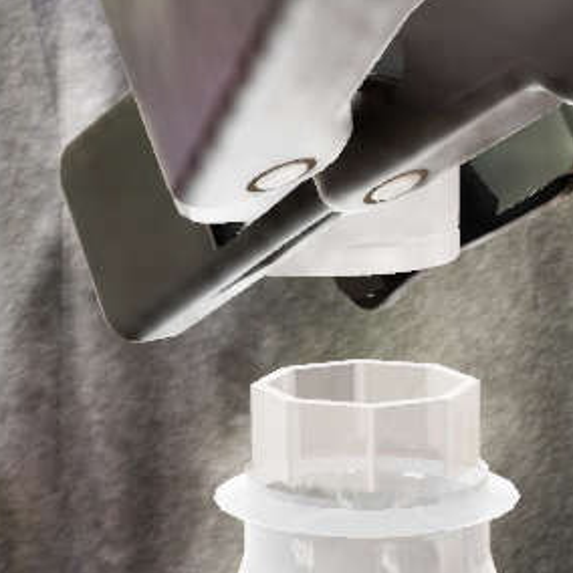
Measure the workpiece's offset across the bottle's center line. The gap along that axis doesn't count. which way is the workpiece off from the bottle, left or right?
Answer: left
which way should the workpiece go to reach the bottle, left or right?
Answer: right
